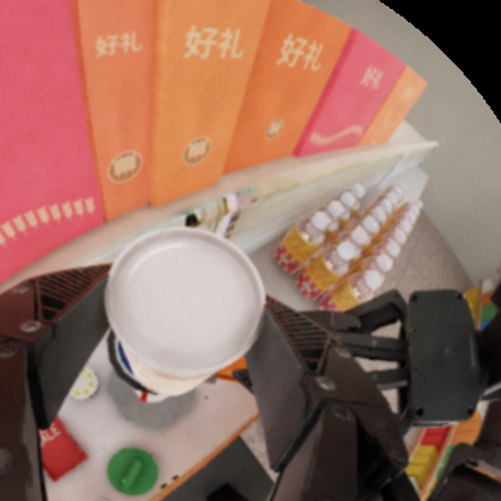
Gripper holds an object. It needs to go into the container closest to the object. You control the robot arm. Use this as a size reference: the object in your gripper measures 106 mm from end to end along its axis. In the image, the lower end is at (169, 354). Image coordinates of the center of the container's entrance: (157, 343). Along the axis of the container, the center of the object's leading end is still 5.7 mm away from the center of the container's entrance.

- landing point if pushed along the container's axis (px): (169, 356)
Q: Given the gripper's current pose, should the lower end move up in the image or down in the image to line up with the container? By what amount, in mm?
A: 10.1 mm up
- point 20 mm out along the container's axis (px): (158, 335)
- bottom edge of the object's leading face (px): (169, 395)
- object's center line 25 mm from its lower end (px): (172, 346)
